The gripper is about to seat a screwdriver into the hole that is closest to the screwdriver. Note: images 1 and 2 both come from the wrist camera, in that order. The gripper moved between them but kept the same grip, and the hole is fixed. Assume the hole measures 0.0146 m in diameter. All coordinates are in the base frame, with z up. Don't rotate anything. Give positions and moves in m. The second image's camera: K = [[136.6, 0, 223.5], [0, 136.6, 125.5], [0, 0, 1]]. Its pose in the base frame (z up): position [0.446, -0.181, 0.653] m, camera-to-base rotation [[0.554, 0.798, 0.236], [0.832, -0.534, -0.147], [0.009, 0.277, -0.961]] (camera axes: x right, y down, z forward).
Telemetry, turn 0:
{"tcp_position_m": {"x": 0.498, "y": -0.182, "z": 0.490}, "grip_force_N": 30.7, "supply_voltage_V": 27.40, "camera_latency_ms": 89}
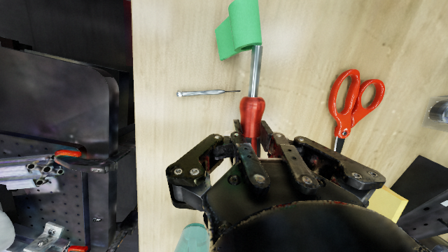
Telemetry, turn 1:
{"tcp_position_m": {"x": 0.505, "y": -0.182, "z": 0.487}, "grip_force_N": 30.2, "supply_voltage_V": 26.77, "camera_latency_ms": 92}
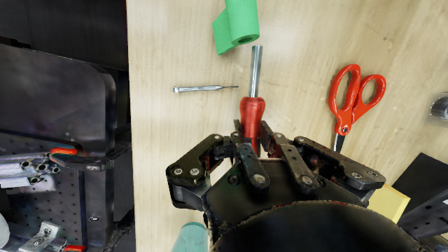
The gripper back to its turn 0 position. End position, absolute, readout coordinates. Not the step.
{"x": 0.498, "y": -0.182, "z": 0.490}
